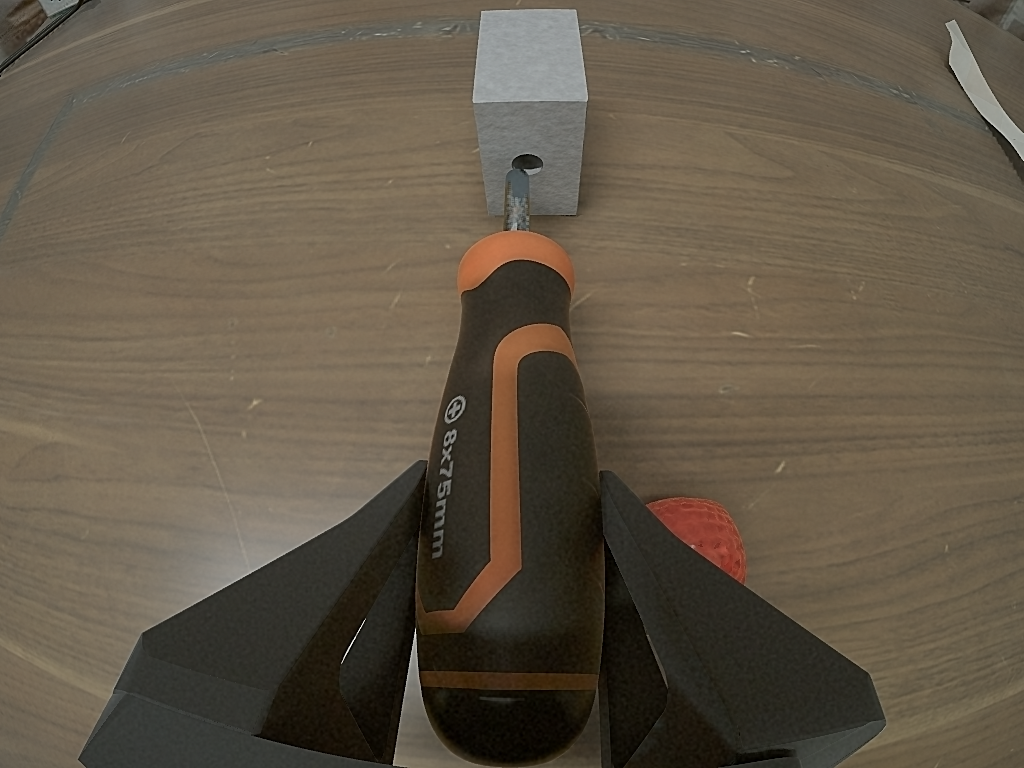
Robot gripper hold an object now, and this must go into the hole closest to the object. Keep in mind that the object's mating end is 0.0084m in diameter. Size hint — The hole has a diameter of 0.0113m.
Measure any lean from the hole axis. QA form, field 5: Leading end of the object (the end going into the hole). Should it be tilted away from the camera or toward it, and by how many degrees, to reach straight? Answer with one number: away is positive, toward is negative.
-16°
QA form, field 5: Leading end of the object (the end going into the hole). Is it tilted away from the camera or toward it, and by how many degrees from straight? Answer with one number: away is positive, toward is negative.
16°
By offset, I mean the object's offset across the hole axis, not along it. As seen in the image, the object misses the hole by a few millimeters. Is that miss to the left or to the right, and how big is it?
To the left, 3.5 mm
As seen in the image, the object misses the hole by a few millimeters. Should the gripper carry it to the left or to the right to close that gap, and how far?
To the right, 3.5 mm
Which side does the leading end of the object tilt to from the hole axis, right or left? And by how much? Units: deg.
0°
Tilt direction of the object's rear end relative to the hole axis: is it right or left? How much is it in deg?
0°
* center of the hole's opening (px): [527, 164]
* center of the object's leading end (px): [517, 178]
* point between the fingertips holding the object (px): [513, 486]
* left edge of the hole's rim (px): [511, 164]
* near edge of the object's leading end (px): [517, 168]
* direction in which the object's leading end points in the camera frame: [0.01, -0.82, 0.57]
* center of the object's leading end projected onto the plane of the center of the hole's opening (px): [517, 164]
